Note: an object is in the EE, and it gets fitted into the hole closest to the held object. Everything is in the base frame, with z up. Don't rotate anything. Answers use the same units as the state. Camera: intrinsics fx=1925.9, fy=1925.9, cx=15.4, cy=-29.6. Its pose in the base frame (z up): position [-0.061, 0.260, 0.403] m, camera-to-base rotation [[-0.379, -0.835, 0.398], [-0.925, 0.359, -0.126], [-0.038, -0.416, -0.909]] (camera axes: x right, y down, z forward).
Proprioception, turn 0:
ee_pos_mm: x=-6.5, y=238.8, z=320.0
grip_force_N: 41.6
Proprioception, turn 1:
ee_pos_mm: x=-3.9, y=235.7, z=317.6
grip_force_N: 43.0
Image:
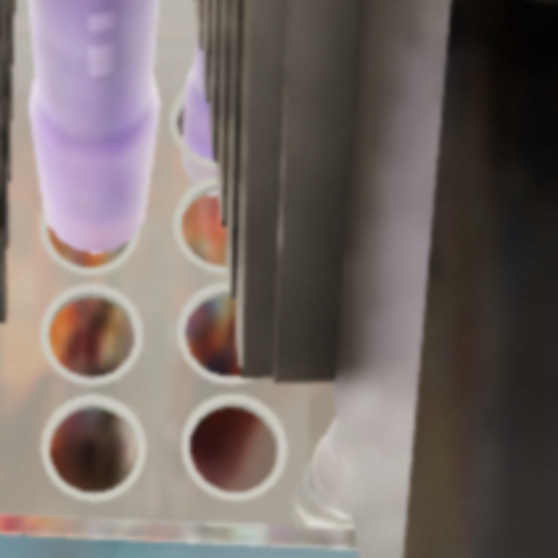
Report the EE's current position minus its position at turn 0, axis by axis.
x=2.6, y=-3.1, z=-2.4

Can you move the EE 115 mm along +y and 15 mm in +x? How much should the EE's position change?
x=15.0, y=115.0, z=0.0
